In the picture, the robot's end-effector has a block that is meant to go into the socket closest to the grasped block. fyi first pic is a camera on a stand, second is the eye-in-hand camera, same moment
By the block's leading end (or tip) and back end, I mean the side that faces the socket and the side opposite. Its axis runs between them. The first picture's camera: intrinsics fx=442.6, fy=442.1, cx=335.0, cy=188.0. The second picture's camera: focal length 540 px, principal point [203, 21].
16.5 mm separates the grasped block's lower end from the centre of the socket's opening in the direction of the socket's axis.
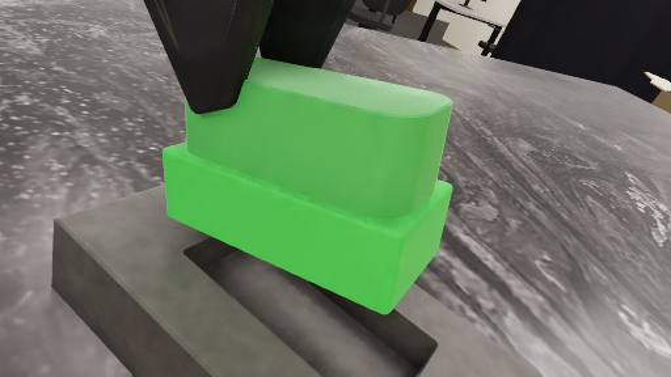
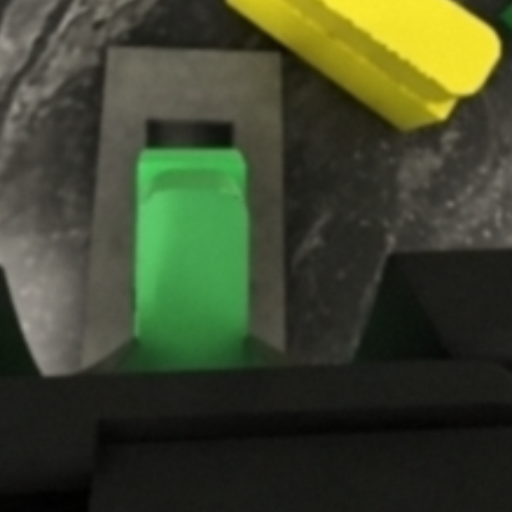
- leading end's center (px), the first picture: [300, 232]
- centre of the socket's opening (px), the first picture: [313, 298]
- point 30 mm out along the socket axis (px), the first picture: [353, 211]
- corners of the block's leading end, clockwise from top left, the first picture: [164, 215], [246, 180], [439, 250], [386, 317]
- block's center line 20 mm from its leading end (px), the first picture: [306, 159]
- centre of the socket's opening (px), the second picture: [186, 212]
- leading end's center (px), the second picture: [189, 247]
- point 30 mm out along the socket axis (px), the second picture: [186, 216]
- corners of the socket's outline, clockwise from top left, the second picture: [145, 117], [235, 121], [232, 316], [132, 314]
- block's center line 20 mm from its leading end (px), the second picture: [191, 275]
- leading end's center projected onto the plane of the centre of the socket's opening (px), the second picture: [189, 242]
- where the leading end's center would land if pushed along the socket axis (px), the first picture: [282, 278]
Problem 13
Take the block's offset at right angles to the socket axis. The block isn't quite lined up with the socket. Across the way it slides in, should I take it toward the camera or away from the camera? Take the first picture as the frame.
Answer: toward
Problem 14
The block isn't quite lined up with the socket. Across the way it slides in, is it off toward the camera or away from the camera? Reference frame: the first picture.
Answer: away
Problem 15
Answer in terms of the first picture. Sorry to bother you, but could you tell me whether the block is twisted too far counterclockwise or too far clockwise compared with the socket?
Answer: Counterclockwise
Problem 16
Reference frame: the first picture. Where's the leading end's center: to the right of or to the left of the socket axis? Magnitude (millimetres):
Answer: 9.8 mm left
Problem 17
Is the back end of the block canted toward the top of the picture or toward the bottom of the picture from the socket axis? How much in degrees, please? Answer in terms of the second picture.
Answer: 16° down
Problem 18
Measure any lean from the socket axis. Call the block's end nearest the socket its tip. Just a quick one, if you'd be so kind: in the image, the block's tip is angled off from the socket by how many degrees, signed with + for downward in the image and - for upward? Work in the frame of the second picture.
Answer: -16°
